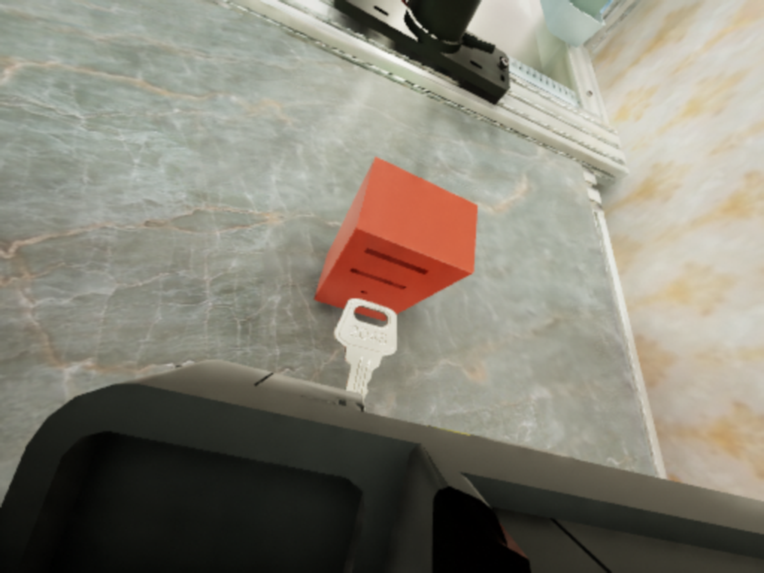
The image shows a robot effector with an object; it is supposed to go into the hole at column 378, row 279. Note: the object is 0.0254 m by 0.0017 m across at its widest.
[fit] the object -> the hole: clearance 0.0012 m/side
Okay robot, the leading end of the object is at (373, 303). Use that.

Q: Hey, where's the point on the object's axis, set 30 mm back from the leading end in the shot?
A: (357, 381)
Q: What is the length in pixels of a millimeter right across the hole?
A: 2.1
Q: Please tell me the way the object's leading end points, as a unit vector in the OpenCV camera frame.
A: [0.18, -0.90, 0.40]
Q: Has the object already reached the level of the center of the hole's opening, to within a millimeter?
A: No
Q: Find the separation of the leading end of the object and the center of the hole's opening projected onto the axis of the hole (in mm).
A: 17.2 mm
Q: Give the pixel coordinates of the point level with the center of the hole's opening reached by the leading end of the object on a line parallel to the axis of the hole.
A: (381, 266)
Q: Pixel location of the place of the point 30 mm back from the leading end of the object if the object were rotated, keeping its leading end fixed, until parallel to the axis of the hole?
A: (357, 381)
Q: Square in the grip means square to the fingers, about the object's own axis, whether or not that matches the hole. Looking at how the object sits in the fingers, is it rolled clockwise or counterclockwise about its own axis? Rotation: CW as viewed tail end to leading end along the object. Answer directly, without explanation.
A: Clockwise
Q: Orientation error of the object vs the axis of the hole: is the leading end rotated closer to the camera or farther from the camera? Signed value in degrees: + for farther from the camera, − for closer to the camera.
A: 0
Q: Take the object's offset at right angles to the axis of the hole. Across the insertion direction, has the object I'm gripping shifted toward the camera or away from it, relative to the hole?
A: It has shifted toward the camera.
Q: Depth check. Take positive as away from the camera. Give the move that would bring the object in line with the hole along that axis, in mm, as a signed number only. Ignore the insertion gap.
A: +13.4
